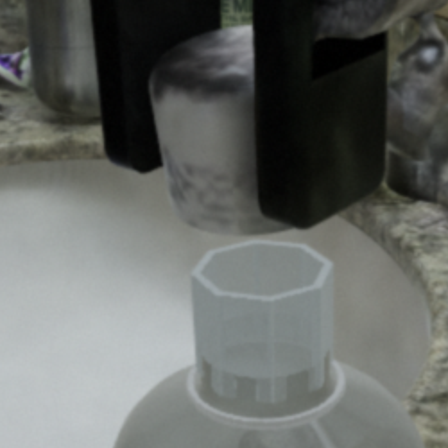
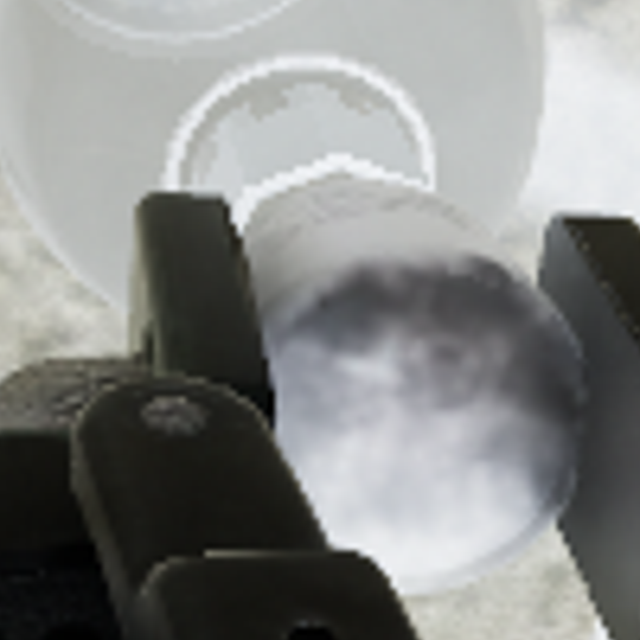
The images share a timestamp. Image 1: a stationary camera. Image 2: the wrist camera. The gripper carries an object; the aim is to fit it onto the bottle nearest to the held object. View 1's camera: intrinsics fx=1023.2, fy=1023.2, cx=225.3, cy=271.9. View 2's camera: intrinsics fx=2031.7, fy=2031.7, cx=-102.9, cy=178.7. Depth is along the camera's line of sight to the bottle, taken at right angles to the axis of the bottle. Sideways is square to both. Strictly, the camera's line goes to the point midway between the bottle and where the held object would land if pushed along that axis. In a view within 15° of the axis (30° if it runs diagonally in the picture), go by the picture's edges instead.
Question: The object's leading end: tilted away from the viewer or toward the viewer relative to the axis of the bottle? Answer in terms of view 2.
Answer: away
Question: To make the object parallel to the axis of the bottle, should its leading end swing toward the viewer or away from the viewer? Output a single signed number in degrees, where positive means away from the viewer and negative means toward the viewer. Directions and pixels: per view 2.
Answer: -8
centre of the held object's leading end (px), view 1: [259, 187]
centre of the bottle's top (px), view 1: [262, 267]
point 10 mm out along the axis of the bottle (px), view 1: [260, 211]
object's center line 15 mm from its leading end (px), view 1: [248, 99]
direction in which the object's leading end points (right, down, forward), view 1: [0.13, 0.83, 0.55]
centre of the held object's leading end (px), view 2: [360, 340]
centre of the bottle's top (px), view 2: [332, 270]
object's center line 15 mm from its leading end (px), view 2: [391, 400]
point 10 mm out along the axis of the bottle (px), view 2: [350, 318]
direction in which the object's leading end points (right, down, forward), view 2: [0.06, -0.24, 0.97]
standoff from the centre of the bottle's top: 14 mm
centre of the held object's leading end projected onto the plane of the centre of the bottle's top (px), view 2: [335, 272]
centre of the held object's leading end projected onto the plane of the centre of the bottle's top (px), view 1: [262, 266]
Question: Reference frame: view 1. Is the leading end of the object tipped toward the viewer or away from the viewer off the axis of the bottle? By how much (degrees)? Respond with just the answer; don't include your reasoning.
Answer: away, 7 degrees
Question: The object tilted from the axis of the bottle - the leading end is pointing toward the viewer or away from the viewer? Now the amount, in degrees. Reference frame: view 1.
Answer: away, 7 degrees
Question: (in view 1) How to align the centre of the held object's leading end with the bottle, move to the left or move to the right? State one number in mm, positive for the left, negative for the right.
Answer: 0
